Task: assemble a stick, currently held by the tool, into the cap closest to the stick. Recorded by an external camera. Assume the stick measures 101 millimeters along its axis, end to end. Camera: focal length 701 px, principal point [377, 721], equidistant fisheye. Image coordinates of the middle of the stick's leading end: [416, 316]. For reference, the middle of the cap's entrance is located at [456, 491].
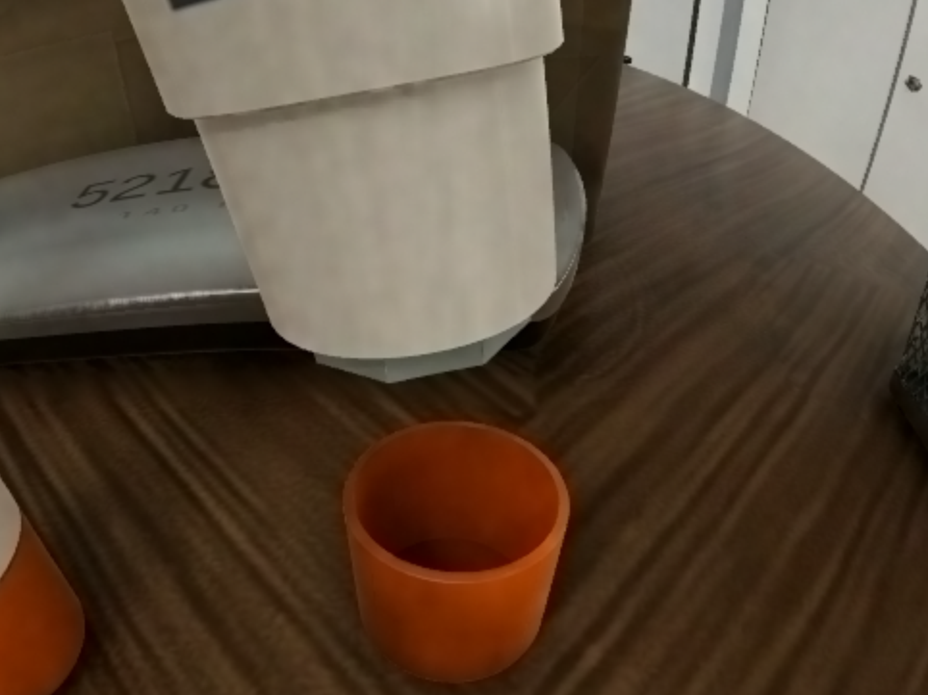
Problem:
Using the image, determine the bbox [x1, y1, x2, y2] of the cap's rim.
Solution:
[353, 425, 559, 572]
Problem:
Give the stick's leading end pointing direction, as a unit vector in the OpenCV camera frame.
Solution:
[0.19, 0.42, 0.89]
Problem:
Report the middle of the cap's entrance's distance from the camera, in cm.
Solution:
8.2 cm
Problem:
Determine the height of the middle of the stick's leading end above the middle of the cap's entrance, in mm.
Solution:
27
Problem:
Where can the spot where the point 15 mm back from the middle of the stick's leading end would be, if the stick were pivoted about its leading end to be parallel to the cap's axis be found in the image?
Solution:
[411, 152]
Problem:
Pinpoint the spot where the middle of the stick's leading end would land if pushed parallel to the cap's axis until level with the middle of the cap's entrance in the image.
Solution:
[420, 522]
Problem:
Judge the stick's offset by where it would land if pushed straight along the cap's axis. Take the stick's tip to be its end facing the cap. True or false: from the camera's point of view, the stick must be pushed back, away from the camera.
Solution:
True
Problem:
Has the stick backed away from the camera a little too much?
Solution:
No
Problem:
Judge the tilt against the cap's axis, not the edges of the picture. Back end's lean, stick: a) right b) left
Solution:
b
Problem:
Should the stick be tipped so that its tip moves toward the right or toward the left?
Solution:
Its tip should move toward the left.
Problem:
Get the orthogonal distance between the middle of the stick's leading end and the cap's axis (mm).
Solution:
6
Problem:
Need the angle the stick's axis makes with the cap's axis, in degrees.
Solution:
7.7
